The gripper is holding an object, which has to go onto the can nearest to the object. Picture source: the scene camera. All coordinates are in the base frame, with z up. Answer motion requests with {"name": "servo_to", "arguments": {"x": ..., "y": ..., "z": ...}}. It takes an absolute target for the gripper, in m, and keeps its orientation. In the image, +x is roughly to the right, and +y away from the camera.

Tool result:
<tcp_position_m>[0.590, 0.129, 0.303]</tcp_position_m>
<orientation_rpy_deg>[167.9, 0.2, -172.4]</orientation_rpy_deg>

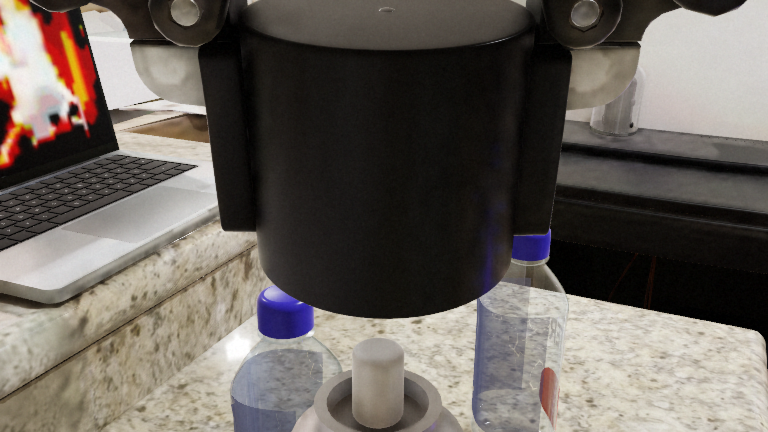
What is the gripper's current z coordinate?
0.303 m

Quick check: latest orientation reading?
[167.9, 0.2, -172.4]

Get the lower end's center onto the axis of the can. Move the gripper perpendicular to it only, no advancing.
{"name": "servo_to", "arguments": {"x": 0.588, "y": 0.135, "z": 0.303}}

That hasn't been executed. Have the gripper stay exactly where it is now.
{"name": "servo_to", "arguments": {"x": 0.590, "y": 0.129, "z": 0.303}}
